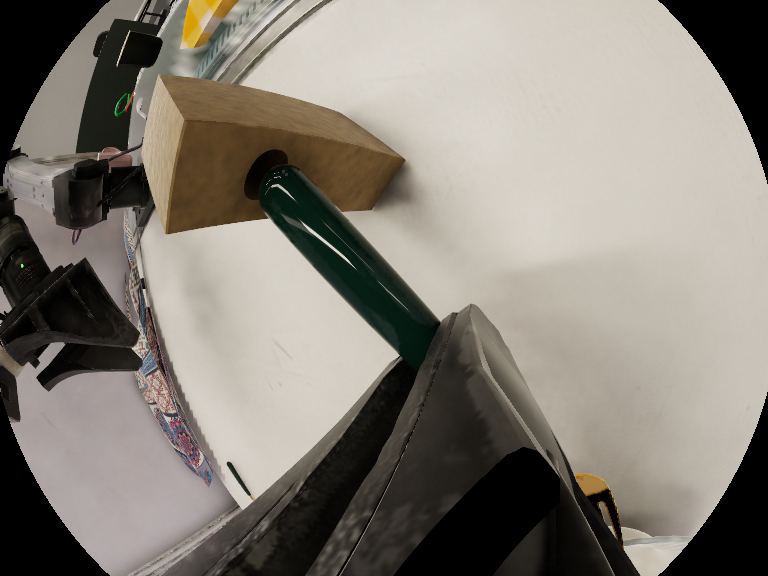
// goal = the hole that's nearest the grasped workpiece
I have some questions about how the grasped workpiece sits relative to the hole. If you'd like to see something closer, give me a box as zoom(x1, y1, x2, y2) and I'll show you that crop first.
zoom(200, 100, 430, 330)
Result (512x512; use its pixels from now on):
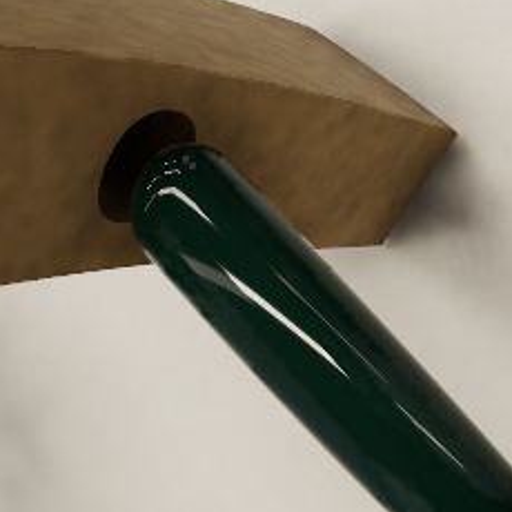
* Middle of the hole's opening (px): (146, 168)
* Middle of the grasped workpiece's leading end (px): (153, 171)
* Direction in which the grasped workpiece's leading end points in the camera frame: [-0.68, -0.73, 0.01]
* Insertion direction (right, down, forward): [-0.67, -0.72, 0.20]
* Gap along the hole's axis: 1.7 mm
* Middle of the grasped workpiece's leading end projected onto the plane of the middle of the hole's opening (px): (147, 163)
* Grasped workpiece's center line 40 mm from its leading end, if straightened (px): (384, 426)
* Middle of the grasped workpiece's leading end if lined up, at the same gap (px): (153, 175)

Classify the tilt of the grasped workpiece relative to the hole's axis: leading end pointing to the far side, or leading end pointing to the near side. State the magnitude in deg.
Near side, 11.0°

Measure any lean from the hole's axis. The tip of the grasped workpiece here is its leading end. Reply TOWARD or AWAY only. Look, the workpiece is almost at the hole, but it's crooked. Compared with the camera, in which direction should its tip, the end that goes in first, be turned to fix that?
AWAY
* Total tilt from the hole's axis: 11.0°
